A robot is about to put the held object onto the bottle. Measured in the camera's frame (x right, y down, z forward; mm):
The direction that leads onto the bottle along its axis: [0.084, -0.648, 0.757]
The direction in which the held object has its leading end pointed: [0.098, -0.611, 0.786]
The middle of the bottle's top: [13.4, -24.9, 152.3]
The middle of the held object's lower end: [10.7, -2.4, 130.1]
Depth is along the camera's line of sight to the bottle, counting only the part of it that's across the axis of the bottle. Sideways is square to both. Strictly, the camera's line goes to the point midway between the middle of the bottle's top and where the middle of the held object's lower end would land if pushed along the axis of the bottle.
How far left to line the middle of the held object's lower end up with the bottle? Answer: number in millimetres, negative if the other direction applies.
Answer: 0
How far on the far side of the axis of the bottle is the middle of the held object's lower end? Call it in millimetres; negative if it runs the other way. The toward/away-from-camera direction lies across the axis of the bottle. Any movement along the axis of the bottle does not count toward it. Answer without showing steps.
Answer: 3
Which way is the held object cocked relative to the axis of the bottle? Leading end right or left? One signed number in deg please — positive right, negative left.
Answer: 1
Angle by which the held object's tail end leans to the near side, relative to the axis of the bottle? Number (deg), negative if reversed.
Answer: 3
